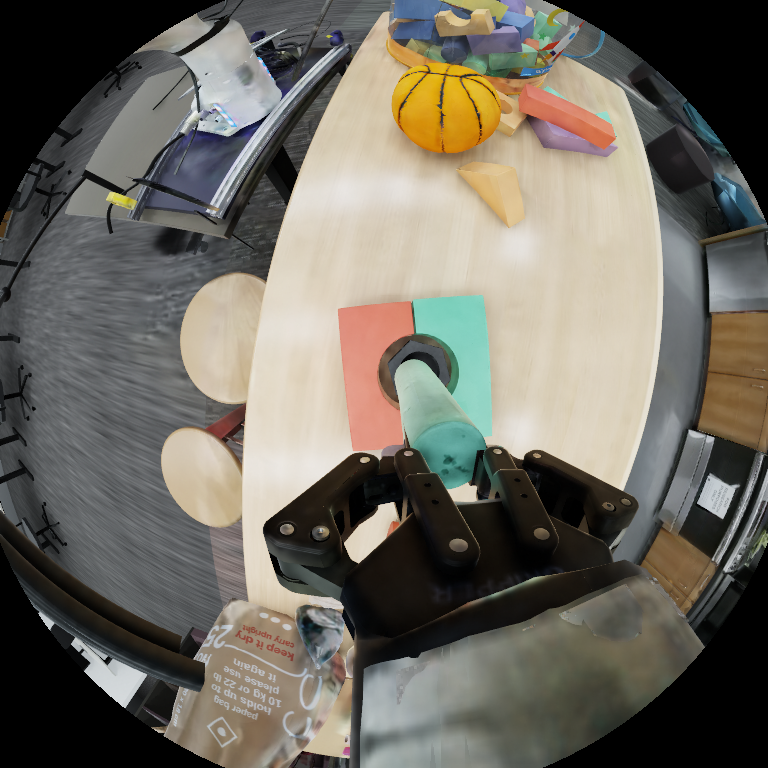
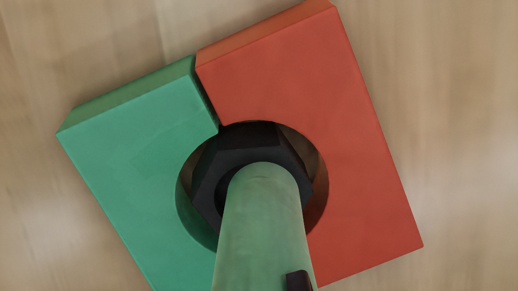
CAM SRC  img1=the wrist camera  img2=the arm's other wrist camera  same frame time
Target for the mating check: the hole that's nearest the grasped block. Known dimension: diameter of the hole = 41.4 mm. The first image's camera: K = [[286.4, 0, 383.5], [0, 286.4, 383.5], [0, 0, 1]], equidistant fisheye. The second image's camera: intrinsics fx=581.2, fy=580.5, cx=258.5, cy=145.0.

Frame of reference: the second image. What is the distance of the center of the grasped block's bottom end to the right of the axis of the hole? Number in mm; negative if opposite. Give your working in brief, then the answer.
Leading end at (263, 195), hole at (252, 197)
Gap along the axis ≈ 10.5 mm
Pushed straight in, it lands at (261, 185)
Its miss has a component of 10.9 px right
Scale that way ≈ 1.86 px/mm
Offset = 10.9 / 1.86 = 5.9 mm
So: 5.9
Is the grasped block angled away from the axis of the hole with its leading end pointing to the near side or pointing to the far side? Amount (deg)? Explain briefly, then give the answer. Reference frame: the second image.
If it were straight, the grasped block would be seen about 29° from end-on
It's seen about 21° from end-on
Its rear end leans 29 - 21 = 8° to the near side, so its leading end points to the far side
So: 8° to the far side
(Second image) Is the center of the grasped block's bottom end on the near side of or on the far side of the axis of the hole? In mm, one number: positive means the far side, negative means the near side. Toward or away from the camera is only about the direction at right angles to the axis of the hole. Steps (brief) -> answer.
Leading end at (263, 195), hole at (252, 197)
Gap along the axis ≈ 10.5 mm
Pushed straight in, it lands at (261, 185)
Its miss has a component of 10.5 px to the near side
Scale that way ≈ 1.64 px/mm
Offset = 10.5 / 1.64 = 6.4 mm
So: -6.4
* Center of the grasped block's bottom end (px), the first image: (413, 378)
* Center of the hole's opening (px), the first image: (419, 371)
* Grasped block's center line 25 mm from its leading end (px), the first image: (416, 384)
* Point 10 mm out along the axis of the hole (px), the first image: (420, 372)
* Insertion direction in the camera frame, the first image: [0.02, -0.11, 0.99]
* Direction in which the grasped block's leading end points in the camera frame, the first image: [-0.01, -0.26, 0.97]
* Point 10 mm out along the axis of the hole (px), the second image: (253, 206)
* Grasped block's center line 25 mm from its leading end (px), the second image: (263, 213)
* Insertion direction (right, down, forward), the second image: [-0.07, -0.40, 0.91]
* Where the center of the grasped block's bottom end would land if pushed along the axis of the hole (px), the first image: (412, 377)
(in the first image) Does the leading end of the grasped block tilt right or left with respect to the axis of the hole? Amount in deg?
2° left
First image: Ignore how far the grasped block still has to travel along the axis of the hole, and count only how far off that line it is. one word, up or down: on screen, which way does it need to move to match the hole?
up
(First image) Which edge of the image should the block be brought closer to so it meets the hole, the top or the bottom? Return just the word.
top
